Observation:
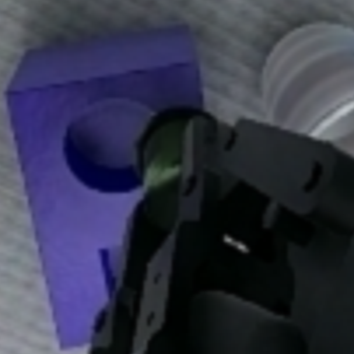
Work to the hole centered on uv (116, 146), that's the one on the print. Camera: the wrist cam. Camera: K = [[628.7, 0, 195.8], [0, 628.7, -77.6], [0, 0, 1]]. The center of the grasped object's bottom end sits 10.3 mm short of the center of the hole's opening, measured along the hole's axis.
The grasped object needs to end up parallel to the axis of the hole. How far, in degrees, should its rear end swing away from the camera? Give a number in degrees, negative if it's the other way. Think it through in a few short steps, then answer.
If it were straight, the grasped object would be seen about 31° from end-on
It's seen about 29° from end-on
Its rear end leans 31 - 29 = 2° towards the camera, so its leading end points away from the camera
Final answer: 2
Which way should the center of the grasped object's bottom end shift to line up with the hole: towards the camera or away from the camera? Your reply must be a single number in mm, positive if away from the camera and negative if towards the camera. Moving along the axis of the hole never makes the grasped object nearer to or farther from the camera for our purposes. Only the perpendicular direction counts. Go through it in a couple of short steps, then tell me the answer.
Leading end at (183, 152), hole at (116, 146)
Gap along the axis ≈ 10.3 mm
Pushed straight in, it lands at (181, 137)
Its miss has a component of 6.4 px towards the camera
Scale that way ≈ 2.58 px/mm
Offset = 6.4 / 2.58 = 2.5 mm
Final answer: 2.5
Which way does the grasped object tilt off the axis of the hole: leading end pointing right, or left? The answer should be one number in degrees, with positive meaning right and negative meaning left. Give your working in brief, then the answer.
Leading end at (183, 152)
10 mm back along its center line: (182, 168)
If it were straight, that would be at (185, 168)
The difference has a component of 2.2 px left
At about 3.06 px/mm, that's 2.2 / 3.06 = 0.7 mm
Its rear end leans asin(0.7 / 10) = 4° that way, so its leading end points right
Final answer: 4
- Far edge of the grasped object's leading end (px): (183, 198)
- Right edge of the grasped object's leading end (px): (233, 151)
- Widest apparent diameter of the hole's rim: 105 px
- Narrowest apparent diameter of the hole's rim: 95 px
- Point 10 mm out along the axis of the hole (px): (114, 162)
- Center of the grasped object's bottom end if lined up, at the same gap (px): (114, 162)
